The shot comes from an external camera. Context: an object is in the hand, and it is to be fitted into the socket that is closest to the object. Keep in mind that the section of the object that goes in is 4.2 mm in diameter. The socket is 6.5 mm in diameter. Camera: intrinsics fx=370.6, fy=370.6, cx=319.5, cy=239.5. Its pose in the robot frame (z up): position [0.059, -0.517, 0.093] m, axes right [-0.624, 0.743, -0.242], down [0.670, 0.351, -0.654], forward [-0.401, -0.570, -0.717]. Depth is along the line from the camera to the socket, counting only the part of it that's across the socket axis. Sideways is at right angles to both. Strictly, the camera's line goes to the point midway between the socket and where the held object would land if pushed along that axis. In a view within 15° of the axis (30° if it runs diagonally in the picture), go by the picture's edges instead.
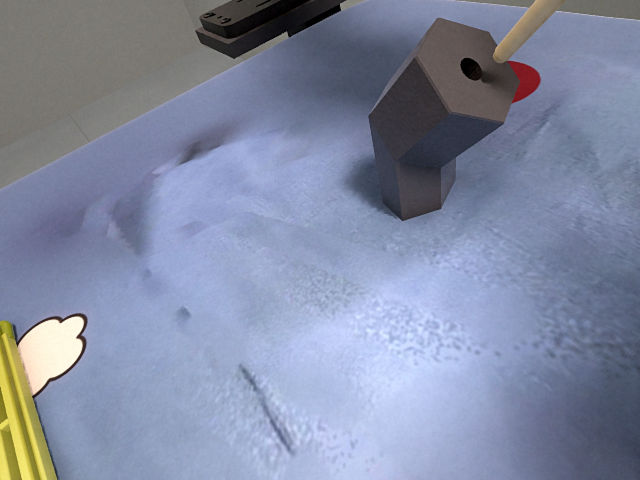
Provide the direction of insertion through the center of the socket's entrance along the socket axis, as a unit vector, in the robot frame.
[0.00, -0.67, -0.74]
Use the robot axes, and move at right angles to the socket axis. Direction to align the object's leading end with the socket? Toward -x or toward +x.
+x
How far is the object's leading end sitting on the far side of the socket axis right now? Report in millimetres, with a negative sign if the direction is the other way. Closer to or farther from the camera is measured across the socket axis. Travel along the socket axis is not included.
1.4
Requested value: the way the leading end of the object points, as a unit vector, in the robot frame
[0.03, -0.60, -0.80]
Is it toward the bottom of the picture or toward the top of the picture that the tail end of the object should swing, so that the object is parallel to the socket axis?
down
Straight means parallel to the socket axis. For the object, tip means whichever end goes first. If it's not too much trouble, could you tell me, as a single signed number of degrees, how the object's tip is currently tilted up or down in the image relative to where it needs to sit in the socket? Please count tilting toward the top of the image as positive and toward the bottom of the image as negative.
-5°
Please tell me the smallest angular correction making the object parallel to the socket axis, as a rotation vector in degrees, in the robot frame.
[-5, 1, -1]
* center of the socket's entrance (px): x=471, y=69
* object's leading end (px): x=498, y=58
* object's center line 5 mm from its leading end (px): x=513, y=41
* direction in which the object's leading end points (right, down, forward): [-0.27, 0.33, 0.91]
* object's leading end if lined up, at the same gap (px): x=487, y=53
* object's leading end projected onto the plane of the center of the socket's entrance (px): x=481, y=74
